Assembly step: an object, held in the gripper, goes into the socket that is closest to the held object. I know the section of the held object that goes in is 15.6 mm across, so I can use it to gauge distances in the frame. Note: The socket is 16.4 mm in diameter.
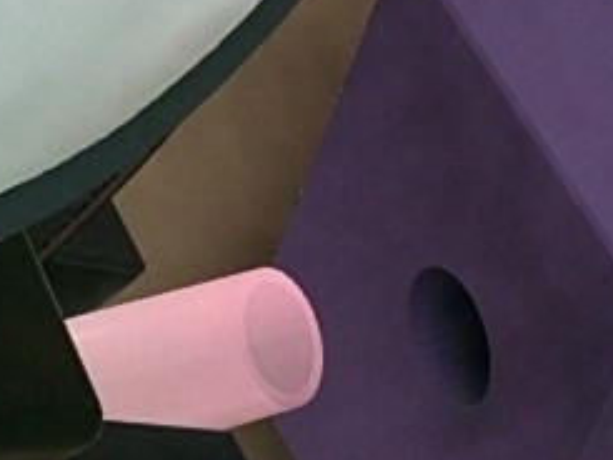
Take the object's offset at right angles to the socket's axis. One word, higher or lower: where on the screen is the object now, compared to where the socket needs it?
higher
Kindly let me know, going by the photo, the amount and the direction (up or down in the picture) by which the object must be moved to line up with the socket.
Down, 5.4 mm
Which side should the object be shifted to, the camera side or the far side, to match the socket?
The far side, 8.2 mm.
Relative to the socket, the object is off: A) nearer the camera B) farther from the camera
A
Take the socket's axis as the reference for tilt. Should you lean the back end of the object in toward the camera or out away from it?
away
